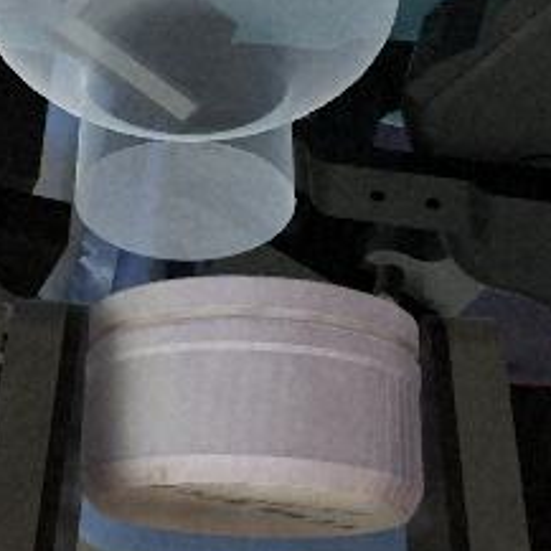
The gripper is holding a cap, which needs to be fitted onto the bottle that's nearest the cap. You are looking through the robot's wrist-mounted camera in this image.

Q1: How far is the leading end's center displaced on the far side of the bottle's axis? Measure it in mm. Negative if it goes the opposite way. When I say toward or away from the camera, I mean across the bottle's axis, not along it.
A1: -7
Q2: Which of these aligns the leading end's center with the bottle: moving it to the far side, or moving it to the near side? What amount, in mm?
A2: 7 mm to the far side
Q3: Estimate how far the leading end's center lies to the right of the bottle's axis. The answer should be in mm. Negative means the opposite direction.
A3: 7
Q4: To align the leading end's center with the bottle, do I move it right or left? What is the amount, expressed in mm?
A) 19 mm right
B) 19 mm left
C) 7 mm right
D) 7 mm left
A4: D
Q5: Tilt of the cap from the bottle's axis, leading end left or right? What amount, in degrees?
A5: 2.1 deg right
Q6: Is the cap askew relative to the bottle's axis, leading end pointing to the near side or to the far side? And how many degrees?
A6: 11.5 deg to the near side
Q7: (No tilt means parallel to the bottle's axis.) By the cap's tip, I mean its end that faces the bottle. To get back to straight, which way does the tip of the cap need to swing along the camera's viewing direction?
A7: Away from the camera
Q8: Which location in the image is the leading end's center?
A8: (253, 327)
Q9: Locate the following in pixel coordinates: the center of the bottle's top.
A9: (185, 203)
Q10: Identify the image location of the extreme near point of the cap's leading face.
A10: (256, 274)
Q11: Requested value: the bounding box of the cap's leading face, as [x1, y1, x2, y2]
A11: [88, 274, 419, 370]
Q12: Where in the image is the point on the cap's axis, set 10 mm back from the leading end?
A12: (249, 431)
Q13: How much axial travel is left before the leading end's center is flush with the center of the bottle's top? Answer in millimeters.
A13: 19 mm
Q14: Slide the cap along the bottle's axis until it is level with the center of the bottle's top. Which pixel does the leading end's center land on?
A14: (251, 169)
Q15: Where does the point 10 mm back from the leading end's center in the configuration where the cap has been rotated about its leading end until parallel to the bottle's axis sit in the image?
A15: (254, 425)
